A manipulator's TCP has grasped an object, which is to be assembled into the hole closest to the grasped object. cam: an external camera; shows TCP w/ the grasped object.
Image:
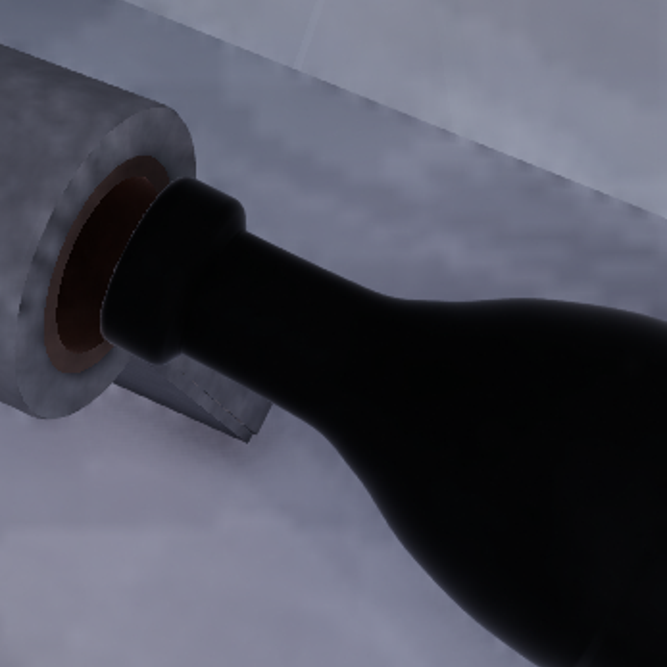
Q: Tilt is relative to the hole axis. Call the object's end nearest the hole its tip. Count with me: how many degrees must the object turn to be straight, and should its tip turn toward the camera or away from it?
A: 11.9 degrees, away from the camera.
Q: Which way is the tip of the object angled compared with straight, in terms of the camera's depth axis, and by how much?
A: Toward the camera, 11.9°
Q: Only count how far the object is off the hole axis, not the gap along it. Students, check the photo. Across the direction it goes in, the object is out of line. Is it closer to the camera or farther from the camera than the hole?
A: Closer
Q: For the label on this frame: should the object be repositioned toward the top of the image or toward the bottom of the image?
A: Bottom
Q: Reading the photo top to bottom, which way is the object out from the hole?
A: Toward the top
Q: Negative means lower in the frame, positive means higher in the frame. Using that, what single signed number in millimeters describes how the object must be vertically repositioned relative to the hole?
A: -2.0 mm
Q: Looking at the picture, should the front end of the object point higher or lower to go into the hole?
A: lower
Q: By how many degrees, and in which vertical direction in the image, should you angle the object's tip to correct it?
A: 4.5° down
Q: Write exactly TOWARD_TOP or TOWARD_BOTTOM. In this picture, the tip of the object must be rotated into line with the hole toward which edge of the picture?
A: TOWARD_BOTTOM
